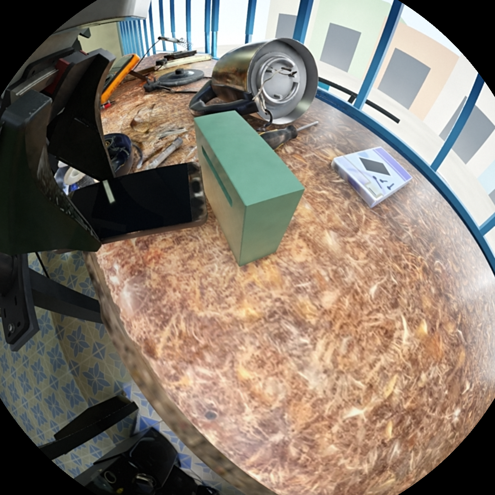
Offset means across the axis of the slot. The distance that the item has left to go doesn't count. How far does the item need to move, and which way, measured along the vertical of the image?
11 mm toward the top

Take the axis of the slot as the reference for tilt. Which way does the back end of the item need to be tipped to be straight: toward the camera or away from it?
The back end needs to be tipped toward the camera.

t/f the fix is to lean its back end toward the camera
true

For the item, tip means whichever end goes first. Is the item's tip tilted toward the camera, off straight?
Yes.

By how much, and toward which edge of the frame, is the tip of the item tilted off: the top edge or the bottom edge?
9° toward the bottom edge
